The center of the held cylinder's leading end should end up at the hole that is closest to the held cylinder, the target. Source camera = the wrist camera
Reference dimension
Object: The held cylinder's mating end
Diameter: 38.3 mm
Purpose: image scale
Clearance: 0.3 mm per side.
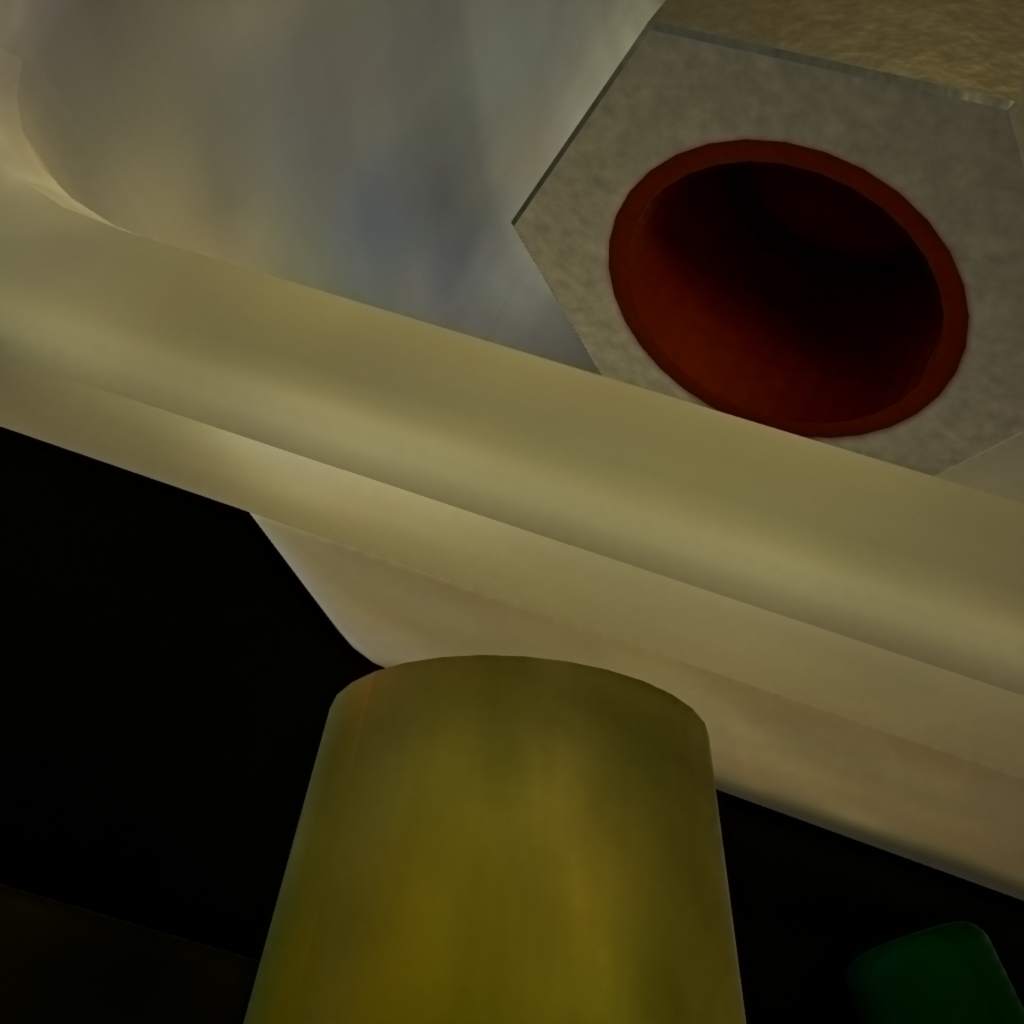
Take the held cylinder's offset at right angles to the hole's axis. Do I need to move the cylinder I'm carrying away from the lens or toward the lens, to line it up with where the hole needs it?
I need to move it away from the lens.

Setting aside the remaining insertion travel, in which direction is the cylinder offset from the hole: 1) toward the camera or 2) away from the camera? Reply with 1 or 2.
1

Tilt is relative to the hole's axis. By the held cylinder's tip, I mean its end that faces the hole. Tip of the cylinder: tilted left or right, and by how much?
Left by 24°

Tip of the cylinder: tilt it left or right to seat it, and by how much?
Right by 24°

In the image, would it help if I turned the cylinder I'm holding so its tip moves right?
Yes
